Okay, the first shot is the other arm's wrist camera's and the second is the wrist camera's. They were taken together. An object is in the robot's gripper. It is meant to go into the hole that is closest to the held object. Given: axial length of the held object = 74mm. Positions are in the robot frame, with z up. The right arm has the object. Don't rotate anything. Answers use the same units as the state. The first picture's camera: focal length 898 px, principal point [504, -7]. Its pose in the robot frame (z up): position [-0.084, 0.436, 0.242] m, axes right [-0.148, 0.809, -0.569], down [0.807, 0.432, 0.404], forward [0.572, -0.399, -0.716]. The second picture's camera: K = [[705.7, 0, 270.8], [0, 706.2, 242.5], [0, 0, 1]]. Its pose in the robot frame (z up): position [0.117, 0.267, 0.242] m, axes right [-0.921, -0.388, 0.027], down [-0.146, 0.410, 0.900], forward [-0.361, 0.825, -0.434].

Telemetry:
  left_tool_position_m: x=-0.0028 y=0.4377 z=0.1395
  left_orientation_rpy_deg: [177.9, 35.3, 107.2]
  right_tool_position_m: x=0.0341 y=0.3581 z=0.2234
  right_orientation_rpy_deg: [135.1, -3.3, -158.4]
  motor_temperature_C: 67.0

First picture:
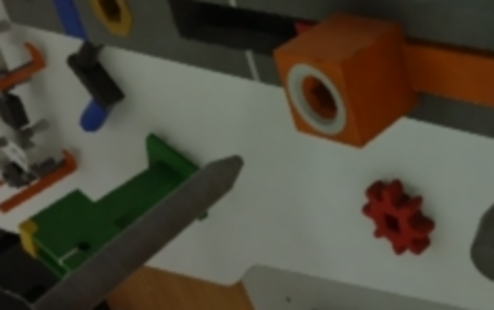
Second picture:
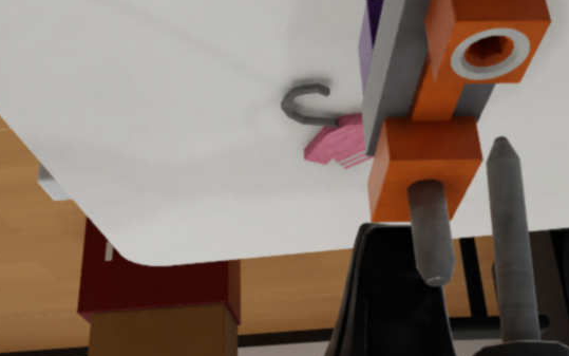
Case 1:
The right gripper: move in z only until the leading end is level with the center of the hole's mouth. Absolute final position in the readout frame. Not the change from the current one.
x=0.0341 y=0.3581 z=0.2044
